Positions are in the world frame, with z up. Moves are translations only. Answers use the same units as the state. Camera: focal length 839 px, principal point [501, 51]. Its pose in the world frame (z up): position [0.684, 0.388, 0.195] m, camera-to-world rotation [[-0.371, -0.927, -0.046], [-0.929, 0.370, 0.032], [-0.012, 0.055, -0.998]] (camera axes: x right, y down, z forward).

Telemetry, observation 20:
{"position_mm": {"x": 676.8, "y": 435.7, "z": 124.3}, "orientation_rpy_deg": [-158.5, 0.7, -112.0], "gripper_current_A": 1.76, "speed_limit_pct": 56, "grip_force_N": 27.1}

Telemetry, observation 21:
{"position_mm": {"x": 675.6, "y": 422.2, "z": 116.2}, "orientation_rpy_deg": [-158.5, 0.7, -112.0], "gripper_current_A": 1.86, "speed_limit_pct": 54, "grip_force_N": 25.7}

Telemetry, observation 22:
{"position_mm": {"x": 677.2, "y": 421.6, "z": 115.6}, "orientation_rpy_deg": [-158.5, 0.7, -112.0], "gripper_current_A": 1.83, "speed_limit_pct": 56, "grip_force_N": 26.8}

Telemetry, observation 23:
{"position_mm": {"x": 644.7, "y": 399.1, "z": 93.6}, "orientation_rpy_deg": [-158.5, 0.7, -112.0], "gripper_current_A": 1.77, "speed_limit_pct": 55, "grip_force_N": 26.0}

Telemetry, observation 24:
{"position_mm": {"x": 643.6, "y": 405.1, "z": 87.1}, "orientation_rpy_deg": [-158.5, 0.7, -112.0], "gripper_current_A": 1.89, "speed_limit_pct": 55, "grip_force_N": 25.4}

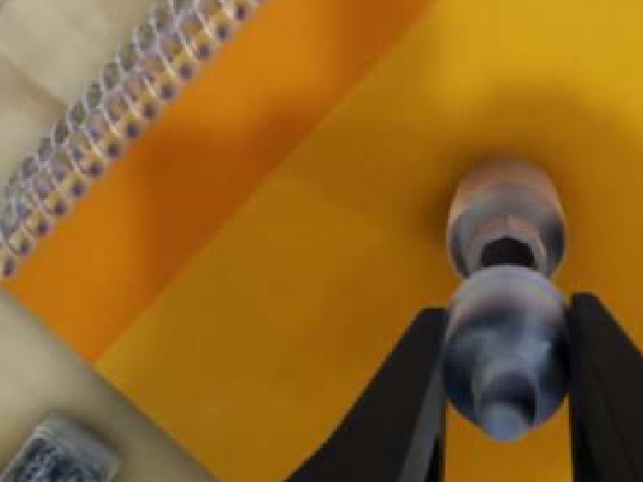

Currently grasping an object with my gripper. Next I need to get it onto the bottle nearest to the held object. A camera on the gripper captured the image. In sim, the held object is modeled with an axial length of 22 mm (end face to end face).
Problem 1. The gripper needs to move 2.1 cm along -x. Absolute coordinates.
{"x": 622.6, "y": 405.1, "z": 87.1}

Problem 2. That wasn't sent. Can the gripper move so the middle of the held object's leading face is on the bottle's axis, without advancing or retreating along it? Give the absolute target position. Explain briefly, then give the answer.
Now at {"x": 643.6, "y": 405.1, "z": 87.1}
Move by {"x": 0.5, "y": 0.3, "z": 0.0}
x: 643.6 + 0.5 = 644.1
y: 405.1 + 0.3 = 405.4
z: 87.1 + 0.0 = 87.1
Answer: {"x": 644.1, "y": 405.4, "z": 87.1}
